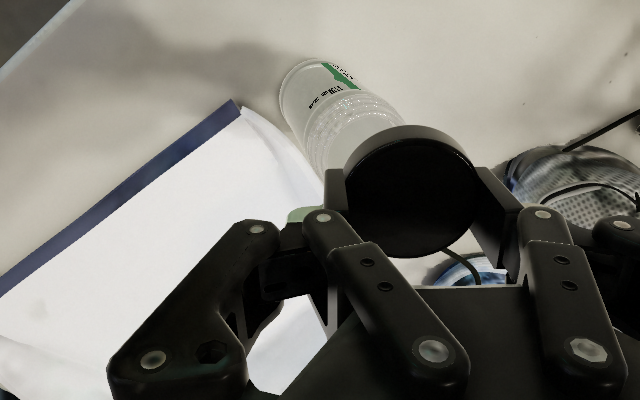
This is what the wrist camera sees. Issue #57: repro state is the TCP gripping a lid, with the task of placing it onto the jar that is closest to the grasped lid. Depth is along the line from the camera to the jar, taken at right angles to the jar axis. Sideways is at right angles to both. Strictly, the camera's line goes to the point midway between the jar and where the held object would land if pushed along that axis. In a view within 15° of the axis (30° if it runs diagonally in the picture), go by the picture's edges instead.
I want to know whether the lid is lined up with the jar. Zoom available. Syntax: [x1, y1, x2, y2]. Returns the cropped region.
[320, 90, 530, 300]
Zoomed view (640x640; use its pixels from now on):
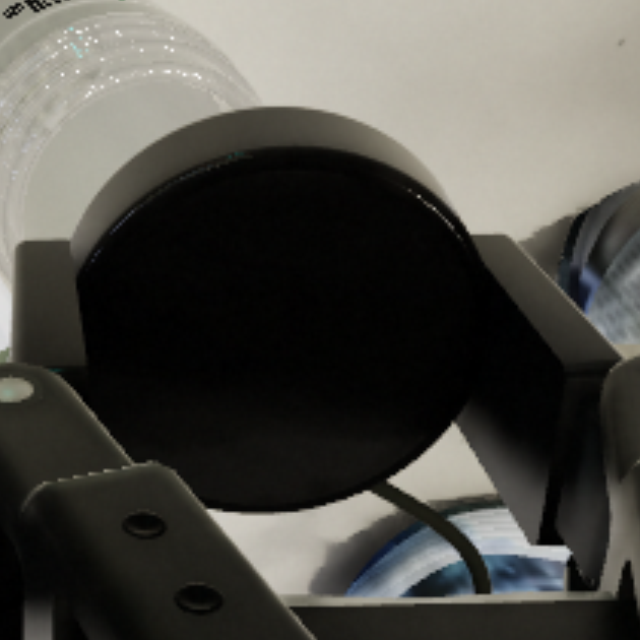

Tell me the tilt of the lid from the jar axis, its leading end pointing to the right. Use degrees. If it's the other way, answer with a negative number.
12.8

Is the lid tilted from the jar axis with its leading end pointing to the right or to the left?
Right
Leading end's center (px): [260, 295]
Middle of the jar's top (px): [147, 207]
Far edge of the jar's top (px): [228, 298]
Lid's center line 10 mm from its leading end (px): [271, 336]
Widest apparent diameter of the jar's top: 301 px
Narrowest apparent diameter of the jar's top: 255 px
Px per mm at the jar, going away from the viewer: 6.0
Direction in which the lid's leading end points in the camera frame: [0.03, -0.51, 0.86]

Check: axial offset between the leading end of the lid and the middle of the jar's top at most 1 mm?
No
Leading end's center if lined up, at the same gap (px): [232, 306]
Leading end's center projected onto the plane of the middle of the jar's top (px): [171, 198]
